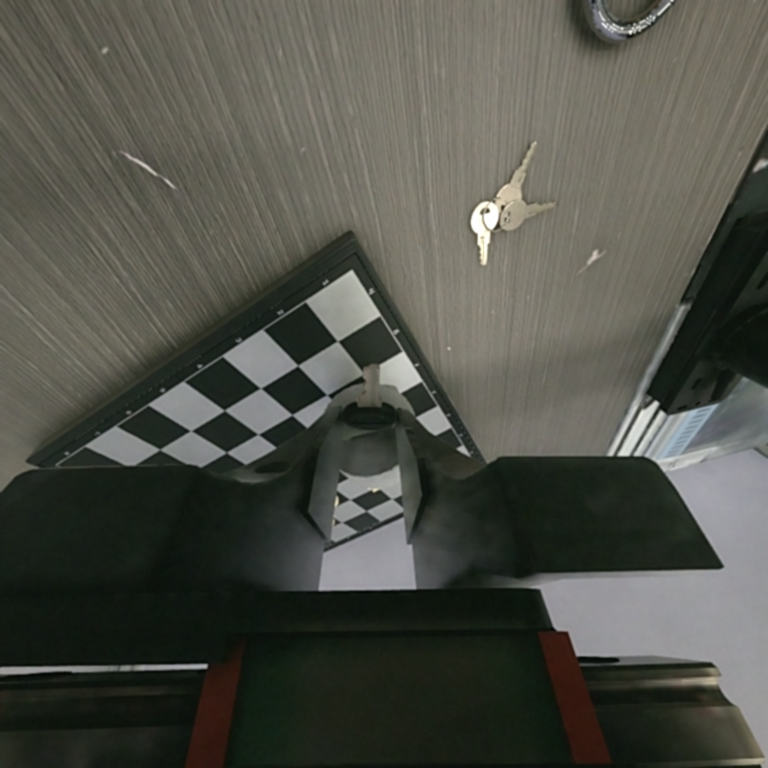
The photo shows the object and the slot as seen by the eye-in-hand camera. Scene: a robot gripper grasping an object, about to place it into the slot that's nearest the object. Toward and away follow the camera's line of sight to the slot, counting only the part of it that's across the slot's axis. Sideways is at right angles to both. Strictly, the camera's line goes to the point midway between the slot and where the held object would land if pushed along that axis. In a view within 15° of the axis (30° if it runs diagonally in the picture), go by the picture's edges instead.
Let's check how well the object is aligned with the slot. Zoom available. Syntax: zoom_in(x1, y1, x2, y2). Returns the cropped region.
zoom_in(320, 330, 440, 450)
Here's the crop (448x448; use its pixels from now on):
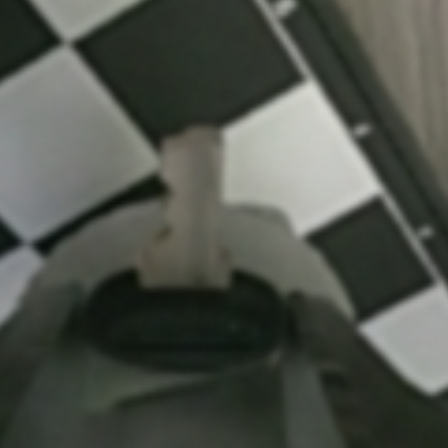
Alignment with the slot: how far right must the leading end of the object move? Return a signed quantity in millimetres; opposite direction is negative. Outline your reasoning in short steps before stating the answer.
Leading end at [184, 355], slot at [175, 360]
Gap along the axis ≈ 1.7 mm
Pushed straight in, it lands at [186, 358]
Its miss has a component of 10.7 px right
Scale that way ≈ 6.89 px/mm
Offset = 10.7 / 6.89 = 1.6 mm
So: -1.6
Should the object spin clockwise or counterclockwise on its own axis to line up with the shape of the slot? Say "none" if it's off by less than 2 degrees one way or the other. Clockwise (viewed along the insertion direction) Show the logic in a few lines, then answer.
Across its leading end, its midline runs from [126, 354] to [242, 355]
Matched to the slot, that would run from [127, 365] to [241, 344]
So it's rolled about 11° clockwise
So: counterclockwise
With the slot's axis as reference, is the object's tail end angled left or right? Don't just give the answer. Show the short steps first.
Leading end at [184, 355]
50 mm back along its center line: [185, 201]
If it were straight, that would be at [123, 203]
The difference has a component of 58.4 px right
At about 9.67 px/mm, that's 58.4 / 9.67 = 6.0 mm
Its tail end leans asin(6.0 / 50) = 7° that way, so its leading end points left
So: right
